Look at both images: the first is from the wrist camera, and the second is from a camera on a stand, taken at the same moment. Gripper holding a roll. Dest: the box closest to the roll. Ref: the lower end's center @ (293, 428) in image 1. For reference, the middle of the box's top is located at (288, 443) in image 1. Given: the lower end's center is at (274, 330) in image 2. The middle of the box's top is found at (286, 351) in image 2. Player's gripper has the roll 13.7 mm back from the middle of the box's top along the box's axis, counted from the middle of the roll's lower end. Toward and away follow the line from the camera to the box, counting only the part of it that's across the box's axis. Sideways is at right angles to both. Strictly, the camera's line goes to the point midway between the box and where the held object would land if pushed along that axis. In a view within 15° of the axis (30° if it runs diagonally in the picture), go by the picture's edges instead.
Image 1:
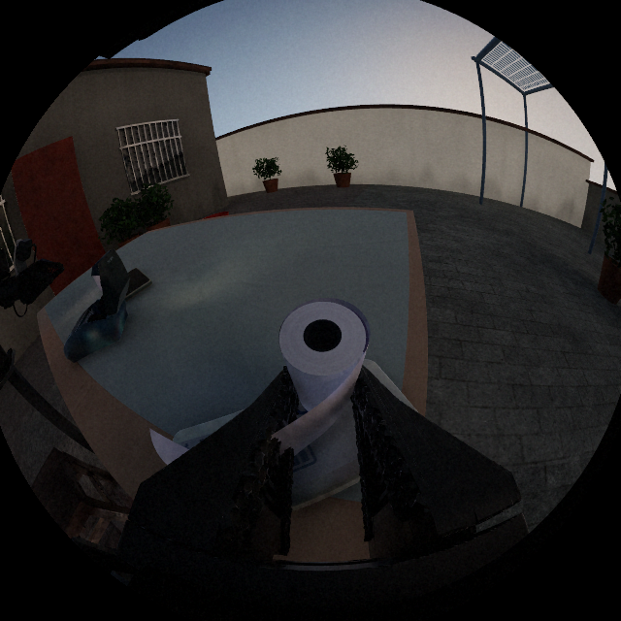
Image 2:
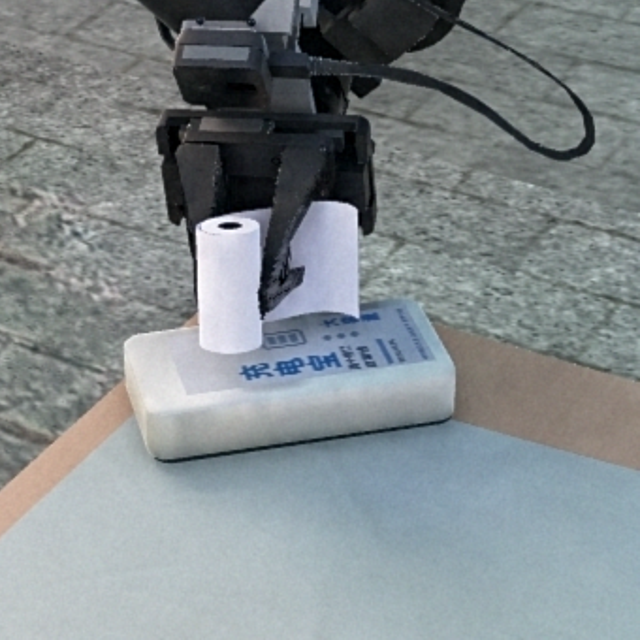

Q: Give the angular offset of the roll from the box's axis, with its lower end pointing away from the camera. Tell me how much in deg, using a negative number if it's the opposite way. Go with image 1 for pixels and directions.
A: 14

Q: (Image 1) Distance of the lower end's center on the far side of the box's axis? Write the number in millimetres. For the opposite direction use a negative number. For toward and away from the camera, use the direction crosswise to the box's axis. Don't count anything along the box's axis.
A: 0.4

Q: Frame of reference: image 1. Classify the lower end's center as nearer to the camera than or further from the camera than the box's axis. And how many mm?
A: further, 0.4 mm
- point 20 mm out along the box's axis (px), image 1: (280, 429)
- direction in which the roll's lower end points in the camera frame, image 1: [0.06, 0.62, 0.78]
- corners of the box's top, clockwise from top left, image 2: (122, 334), (413, 293), (457, 369), (150, 413)
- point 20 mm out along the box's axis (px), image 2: (285, 316)
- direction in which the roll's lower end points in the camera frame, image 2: [0.06, 0.97, 0.24]
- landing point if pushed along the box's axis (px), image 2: (274, 354)
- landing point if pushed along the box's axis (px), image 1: (297, 438)

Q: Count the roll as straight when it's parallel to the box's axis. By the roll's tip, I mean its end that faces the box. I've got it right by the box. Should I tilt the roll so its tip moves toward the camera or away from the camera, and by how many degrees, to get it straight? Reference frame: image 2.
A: Tip away from the camera, 14°

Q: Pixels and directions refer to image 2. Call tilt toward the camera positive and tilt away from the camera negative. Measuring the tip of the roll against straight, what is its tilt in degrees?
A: +14°

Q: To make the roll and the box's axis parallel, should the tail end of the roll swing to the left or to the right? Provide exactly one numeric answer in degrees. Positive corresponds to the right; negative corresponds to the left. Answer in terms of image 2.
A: 0
